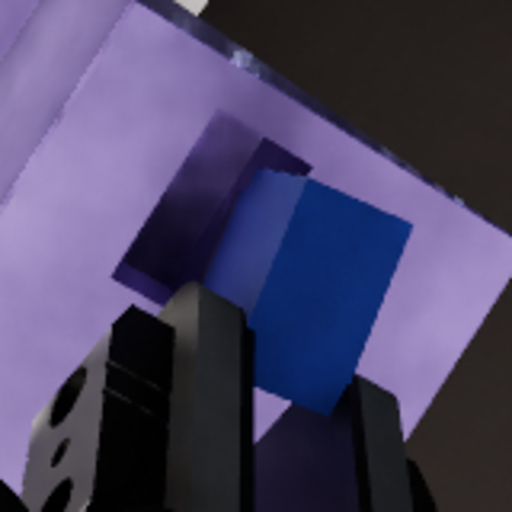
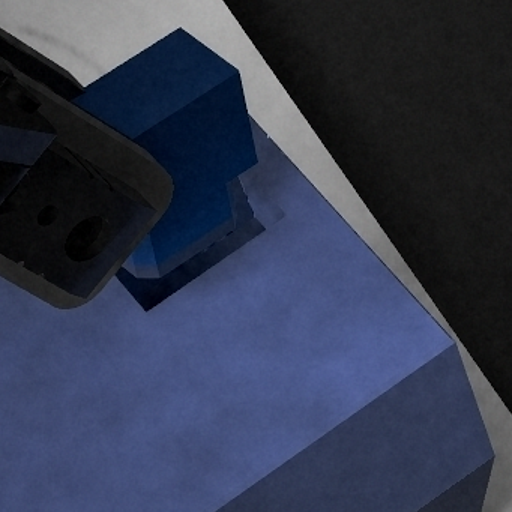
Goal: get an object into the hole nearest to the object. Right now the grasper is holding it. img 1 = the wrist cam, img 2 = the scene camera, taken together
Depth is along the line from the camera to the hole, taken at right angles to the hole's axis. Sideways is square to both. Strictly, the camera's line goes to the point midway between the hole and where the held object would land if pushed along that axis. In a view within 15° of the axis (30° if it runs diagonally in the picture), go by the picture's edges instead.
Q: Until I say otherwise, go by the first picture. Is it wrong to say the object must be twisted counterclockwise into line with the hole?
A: Yes
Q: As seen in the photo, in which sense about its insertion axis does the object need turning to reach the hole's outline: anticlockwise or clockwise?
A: clockwise
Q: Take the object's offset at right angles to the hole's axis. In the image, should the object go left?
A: Yes
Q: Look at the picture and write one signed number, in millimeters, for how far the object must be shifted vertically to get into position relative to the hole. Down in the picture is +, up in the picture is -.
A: -4.2 mm
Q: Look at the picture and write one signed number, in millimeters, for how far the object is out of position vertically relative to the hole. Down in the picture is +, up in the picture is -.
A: +4.2 mm
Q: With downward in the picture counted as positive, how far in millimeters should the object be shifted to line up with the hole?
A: -4.2 mm
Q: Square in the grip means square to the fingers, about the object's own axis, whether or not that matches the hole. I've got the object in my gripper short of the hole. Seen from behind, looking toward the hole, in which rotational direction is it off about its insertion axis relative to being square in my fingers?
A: Counter-clockwise
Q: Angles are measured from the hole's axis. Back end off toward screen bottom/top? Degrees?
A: Toward screen top, 12.4°
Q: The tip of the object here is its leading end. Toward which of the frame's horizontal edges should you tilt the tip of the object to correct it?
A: Toward the top edge
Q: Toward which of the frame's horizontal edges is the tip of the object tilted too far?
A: Toward the bottom edge
